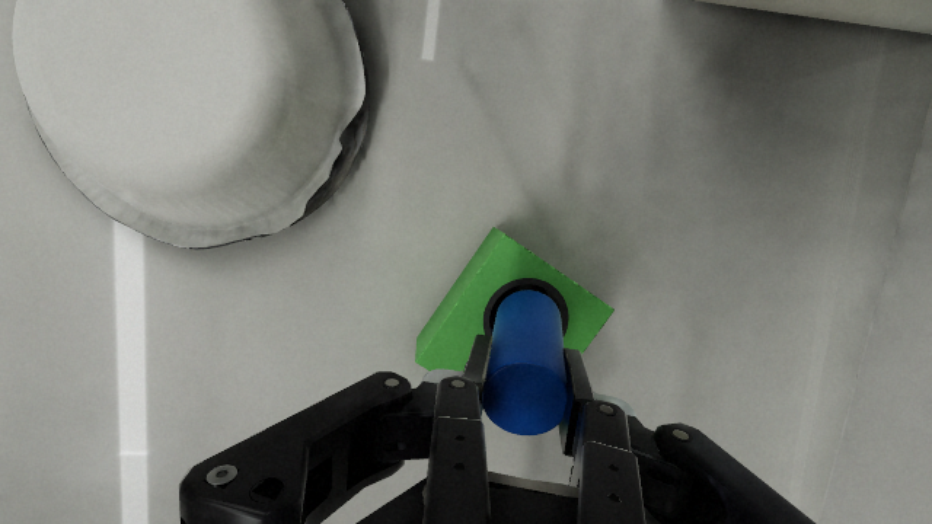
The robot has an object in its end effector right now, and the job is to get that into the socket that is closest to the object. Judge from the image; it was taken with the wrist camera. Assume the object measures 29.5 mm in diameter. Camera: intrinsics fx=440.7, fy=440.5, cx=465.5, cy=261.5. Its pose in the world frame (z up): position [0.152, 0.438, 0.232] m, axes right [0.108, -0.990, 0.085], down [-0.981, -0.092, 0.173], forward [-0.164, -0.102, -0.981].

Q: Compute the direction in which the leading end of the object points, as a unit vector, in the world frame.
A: [0.19, -0.22, -0.96]
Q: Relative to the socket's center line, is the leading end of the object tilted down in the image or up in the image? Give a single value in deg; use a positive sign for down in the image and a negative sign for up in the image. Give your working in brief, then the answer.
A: Leading end at (528, 318)
50 mm back along its center line: (525, 381)
If it were straight, that would be at (560, 361)
The difference has a component of 21.7 px down in the image
At about 2.66 px/mm, that's 21.7 / 2.66 = 8.2 mm
Its back end leans asin(8.2 / 50) = 9° that way, so its leading end points up in the image
Answer: -9
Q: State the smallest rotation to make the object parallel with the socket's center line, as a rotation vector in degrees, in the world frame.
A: [13, 11, 0]
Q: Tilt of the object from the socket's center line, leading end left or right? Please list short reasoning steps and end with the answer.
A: Leading end at (528, 318)
50 mm back along its center line: (525, 381)
If it were straight, that would be at (560, 361)
The difference has a component of 33.0 px left
At about 2.78 px/mm, that's 33.0 / 2.78 = 11.9 mm
Its back end leans asin(11.9 / 50) = 14° that way, so its leading end points right
Answer: Right
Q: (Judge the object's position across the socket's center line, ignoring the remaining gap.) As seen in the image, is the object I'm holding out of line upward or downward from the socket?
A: upward
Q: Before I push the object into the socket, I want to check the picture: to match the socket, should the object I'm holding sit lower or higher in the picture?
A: lower
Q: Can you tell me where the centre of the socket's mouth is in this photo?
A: (526, 320)
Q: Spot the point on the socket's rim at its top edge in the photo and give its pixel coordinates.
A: (527, 284)
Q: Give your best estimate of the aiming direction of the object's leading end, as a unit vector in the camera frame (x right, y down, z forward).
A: [0.15, -0.33, 0.93]
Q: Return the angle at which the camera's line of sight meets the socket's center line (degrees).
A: 22 degrees
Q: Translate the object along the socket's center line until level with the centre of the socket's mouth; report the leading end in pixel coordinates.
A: (526, 316)
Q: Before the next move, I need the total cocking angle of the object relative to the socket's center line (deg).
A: 17 degrees
